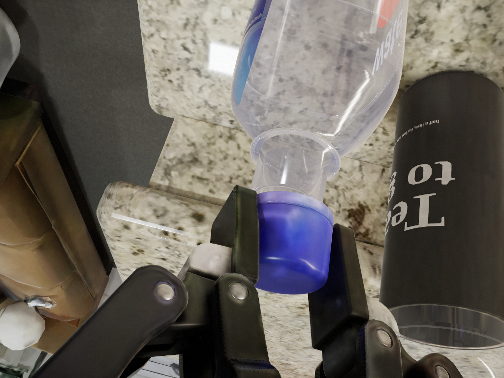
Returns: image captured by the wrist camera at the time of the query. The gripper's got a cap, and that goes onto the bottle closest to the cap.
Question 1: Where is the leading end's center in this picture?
(287, 214)
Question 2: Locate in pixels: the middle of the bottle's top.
(284, 204)
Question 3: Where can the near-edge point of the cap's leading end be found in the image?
(293, 191)
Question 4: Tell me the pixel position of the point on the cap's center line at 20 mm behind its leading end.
(280, 269)
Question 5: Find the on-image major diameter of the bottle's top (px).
74 px
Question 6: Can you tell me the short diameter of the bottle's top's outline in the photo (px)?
37 px
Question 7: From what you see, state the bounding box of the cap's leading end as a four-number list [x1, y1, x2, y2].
[242, 190, 333, 235]
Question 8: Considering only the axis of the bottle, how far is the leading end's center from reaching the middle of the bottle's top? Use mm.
4 mm
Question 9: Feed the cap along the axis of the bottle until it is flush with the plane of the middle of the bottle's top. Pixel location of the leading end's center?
(289, 204)
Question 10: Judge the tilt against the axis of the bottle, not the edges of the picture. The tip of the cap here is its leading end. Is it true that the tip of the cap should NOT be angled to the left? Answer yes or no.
yes
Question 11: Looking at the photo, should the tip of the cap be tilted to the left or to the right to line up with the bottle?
To the right.
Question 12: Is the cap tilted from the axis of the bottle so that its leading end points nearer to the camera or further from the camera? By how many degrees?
0°
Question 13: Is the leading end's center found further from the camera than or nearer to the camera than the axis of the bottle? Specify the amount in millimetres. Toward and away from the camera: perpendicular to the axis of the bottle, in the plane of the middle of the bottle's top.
0 mm
